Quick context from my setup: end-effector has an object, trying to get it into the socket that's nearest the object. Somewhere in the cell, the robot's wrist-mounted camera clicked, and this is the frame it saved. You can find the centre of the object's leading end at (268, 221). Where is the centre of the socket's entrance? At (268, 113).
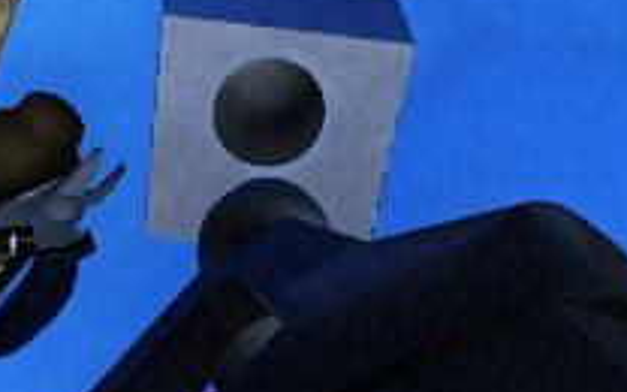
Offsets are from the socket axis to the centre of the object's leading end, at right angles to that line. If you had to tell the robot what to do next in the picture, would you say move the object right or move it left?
I'd say move it left.
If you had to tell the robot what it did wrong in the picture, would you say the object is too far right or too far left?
I'd say it's too far right.
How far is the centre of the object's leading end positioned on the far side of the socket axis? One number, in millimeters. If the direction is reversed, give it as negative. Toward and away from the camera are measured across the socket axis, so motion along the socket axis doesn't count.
-1
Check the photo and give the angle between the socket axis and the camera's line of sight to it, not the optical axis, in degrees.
20 deg
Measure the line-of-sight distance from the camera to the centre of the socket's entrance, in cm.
18.0 cm
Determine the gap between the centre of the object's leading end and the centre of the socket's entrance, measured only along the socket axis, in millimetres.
47 mm
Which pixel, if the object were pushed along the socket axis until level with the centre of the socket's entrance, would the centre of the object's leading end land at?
(274, 110)
